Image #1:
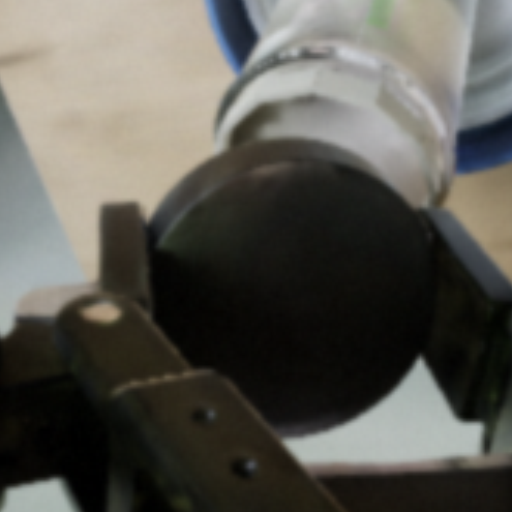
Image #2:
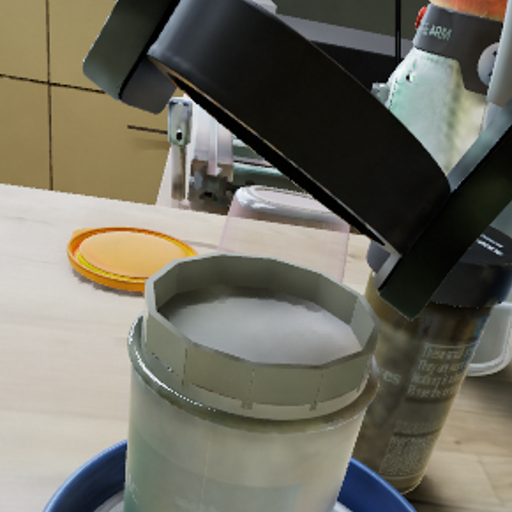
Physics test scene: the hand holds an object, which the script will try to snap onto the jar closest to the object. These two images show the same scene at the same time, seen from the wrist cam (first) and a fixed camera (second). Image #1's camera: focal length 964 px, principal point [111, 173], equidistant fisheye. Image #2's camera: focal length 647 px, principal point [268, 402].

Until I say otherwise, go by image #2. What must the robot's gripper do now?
Swing the object's back end 26° left and 19° closer to the camera, pivoting on its leading end. Shift the object 2 mm right and 1 mm farther from the camera. Then push it straight on.
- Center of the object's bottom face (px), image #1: [279, 279]
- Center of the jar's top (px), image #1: [320, 187]
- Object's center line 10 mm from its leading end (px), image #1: [291, 304]
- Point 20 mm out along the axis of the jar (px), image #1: [296, 257]
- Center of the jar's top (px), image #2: [264, 302]
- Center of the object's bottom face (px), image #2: [279, 164]
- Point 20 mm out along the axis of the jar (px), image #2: [284, 195]
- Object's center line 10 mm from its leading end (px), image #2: [317, 109]
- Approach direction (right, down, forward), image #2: [-0.17, 0.80, 0.58]
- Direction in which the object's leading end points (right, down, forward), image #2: [-0.60, 0.76, 0.24]
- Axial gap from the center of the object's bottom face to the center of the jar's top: 25 mm
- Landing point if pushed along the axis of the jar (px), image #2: [254, 302]
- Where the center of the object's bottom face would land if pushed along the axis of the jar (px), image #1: [311, 190]

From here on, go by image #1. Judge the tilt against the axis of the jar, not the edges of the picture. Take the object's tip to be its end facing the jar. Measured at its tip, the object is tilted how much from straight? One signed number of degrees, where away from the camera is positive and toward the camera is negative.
+26°

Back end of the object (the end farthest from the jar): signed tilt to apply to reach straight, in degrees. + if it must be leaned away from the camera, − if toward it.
26°
